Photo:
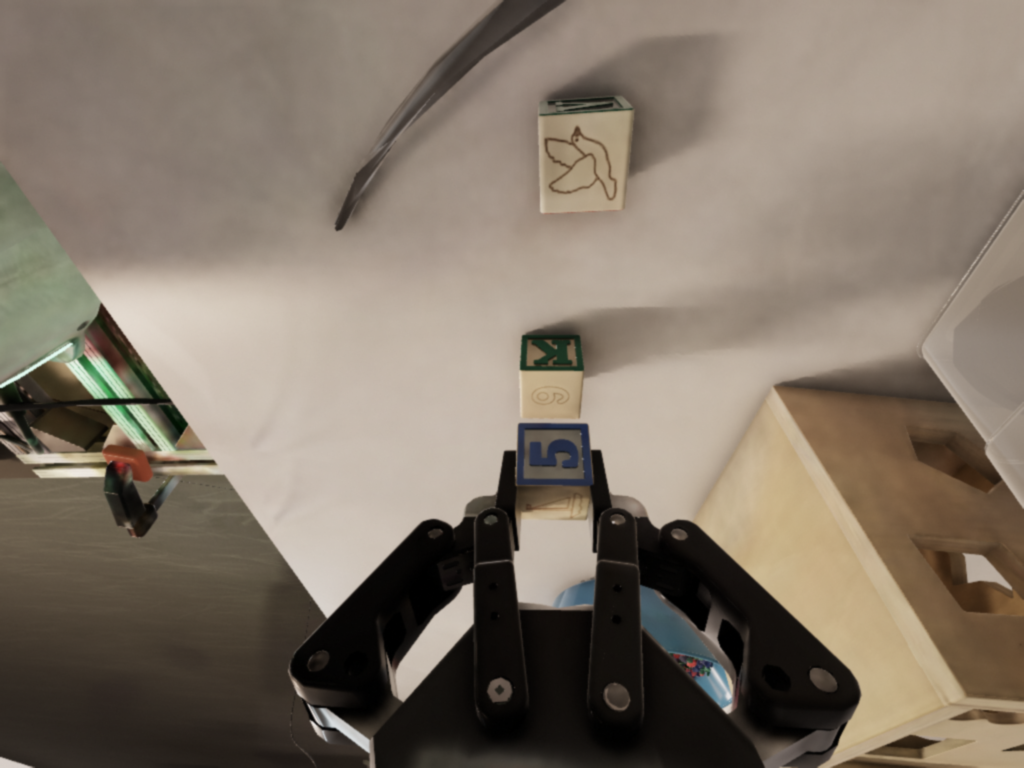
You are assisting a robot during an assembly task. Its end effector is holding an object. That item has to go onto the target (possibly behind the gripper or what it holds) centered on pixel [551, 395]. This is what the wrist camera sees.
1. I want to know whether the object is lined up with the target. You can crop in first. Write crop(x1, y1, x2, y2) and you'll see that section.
crop(420, 340, 640, 560)
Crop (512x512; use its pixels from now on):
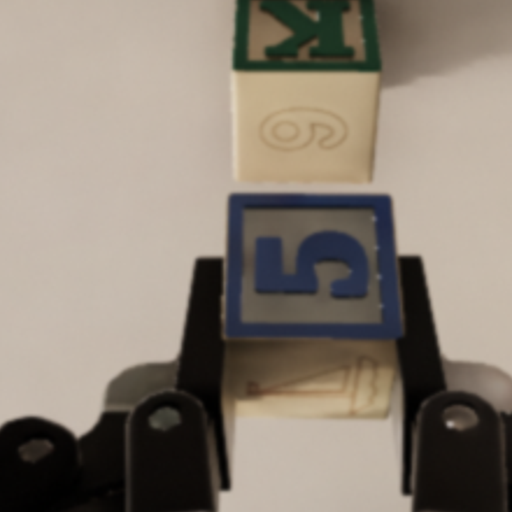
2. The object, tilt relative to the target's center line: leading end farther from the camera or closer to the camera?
Closer
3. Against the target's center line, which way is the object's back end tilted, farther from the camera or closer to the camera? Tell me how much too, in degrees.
Farther, 10°
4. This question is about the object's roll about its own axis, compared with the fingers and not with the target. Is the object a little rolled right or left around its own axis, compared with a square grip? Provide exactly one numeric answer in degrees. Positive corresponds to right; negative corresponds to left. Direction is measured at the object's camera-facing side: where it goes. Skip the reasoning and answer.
2
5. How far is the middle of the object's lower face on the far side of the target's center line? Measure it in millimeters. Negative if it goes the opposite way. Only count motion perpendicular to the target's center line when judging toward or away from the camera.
7.1
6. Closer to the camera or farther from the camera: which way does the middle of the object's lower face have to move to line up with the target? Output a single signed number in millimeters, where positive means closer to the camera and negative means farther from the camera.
7.1
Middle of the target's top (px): (304, 130)
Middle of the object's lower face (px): (307, 238)
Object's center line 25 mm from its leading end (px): (310, 359)
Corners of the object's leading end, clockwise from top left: (226, 191), (392, 192), (379, 281), (231, 279)
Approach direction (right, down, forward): [0.05, -0.64, 0.77]
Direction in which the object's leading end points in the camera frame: [0.04, -0.76, 0.65]
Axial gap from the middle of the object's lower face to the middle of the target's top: 23.4 mm
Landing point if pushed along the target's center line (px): (305, 156)
